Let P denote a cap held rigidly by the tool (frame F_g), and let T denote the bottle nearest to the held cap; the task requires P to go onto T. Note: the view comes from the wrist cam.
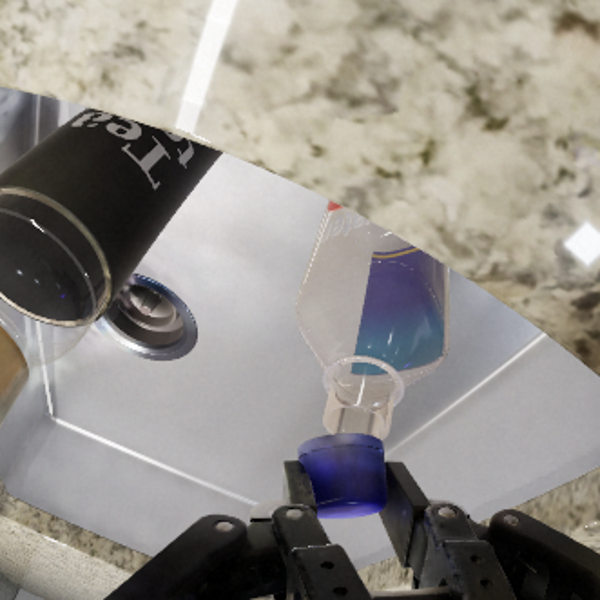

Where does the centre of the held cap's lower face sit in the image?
(340, 447)

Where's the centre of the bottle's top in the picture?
(356, 425)

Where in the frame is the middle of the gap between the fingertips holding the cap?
(340, 485)

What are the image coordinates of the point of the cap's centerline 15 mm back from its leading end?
(343, 488)

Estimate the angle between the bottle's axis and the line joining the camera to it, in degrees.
55

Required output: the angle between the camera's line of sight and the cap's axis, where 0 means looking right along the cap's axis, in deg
72

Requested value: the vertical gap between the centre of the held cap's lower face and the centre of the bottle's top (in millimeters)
12

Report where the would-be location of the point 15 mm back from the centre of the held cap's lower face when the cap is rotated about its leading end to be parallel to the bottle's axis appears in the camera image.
(332, 484)

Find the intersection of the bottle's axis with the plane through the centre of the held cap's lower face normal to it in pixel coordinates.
(351, 451)

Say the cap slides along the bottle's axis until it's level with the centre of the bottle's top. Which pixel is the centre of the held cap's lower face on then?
(345, 421)

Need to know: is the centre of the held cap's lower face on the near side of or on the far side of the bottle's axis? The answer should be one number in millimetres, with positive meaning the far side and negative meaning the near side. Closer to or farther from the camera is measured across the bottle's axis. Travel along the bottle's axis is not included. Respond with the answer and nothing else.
-1

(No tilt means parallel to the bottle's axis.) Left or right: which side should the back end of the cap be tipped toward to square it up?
Left

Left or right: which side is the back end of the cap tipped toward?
Right

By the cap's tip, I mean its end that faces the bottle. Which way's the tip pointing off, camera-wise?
Toward the camera.

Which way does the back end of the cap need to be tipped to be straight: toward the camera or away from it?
The back end needs to be tipped toward the camera.

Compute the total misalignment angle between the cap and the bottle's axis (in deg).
20
